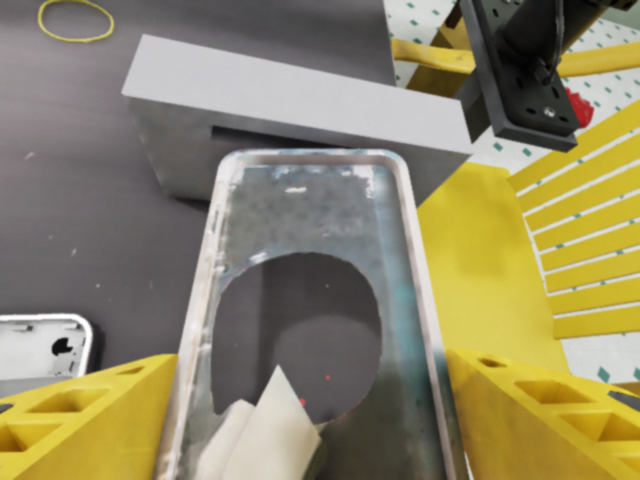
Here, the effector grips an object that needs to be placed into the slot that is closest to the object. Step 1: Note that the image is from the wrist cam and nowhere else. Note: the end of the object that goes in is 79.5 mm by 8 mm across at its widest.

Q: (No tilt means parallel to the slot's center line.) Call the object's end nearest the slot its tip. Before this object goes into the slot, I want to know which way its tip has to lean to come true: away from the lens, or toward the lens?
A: Toward the lens

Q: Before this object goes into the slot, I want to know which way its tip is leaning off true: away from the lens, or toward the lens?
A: Away from the lens

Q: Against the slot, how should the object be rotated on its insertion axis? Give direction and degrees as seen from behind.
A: Clockwise 12°

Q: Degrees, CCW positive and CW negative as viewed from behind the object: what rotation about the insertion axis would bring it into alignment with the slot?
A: -12°

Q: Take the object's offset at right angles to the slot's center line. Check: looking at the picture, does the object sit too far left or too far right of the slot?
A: Too far right
